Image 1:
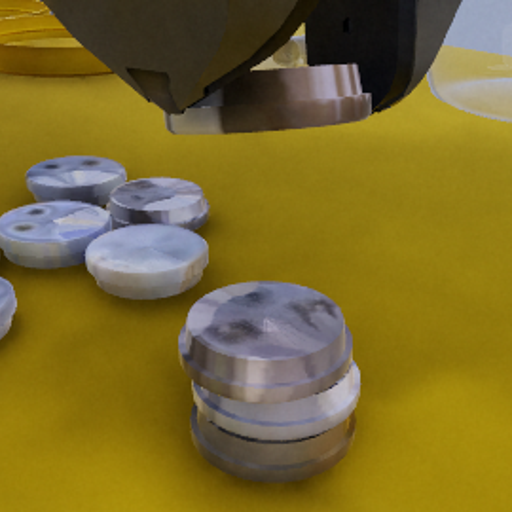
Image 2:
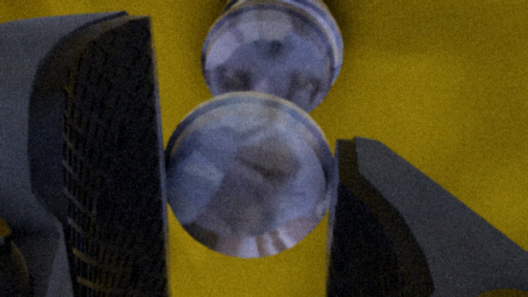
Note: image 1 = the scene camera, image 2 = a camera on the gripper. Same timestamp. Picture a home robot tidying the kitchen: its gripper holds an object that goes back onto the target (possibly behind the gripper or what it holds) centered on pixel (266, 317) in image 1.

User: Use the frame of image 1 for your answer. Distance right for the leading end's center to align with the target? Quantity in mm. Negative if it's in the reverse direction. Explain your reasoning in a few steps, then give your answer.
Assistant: Leading end at (268, 125), target at (266, 317)
Gap along the axis ≈ 28.1 mm
Pushed straight on, it lands at (267, 316)
Its miss has a component of 1.8 px right
Scale that way ≈ 6.81 px/mm
Offset = 1.8 / 6.81 = 0.3 mm
=> -0.3

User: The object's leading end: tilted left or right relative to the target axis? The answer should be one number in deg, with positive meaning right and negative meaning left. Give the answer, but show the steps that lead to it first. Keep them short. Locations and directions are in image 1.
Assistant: Leading end at (268, 125)
10 mm back along its center line: (262, 40)
If it were straight, that would be at (269, 41)
The difference has a component of 7.4 px left
At about 8.25 px/mm, that's 7.4 / 8.25 = 0.9 mm
Its rear end leans asin(0.9 / 10) = 5° that way, so its leading end points right
=> 5

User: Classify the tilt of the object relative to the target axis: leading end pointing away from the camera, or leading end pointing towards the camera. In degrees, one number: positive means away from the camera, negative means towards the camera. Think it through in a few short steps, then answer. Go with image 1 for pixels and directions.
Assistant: If it were straight, the object would be seen about 74° from end-on
It's seen about 87° from end-on
Its rear end leans 87 - 74 = 13° away from the camera, so its leading end points towards the camera
=> -13

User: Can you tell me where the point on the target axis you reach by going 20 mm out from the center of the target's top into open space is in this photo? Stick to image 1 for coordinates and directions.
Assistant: (266, 186)

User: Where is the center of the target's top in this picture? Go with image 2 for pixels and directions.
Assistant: (265, 76)

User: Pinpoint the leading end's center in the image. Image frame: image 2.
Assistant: (249, 170)

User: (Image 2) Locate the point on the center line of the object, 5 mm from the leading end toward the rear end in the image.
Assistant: (246, 185)

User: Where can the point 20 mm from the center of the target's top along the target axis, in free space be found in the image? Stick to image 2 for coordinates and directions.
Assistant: (253, 139)

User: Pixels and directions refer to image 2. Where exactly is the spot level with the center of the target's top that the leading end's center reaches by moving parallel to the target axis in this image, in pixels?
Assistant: (266, 77)
